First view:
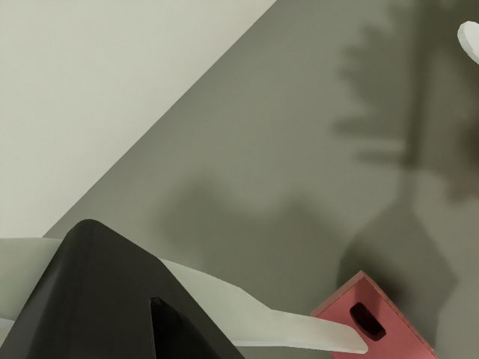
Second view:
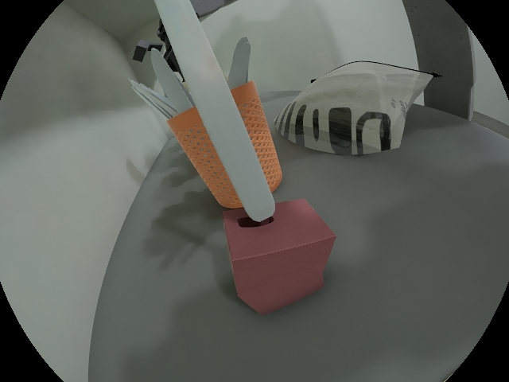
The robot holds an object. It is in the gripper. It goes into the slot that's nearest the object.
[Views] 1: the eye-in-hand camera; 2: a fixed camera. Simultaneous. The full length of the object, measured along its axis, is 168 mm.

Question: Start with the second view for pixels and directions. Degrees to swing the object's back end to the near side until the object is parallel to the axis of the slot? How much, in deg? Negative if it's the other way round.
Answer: -7
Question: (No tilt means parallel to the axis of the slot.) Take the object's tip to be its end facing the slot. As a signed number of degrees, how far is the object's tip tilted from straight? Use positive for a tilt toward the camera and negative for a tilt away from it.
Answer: -7°
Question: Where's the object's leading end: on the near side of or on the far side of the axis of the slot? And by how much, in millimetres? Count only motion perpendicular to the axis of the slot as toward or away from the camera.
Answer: 5.0 mm to the near side
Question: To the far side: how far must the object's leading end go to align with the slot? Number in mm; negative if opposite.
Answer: 5.0
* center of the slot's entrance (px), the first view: (366, 322)
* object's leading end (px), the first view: (359, 339)
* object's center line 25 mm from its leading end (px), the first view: (343, 337)
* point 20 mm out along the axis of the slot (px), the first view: (369, 334)
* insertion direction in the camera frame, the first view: [0.21, 0.09, 0.97]
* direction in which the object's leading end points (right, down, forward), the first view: [0.43, 0.33, 0.84]
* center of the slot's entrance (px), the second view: (256, 221)
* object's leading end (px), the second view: (264, 217)
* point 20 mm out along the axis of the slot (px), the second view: (256, 180)
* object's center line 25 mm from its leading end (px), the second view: (242, 164)
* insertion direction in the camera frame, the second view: [0.01, 0.87, 0.50]
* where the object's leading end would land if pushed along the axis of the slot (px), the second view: (264, 228)
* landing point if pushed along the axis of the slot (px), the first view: (358, 336)
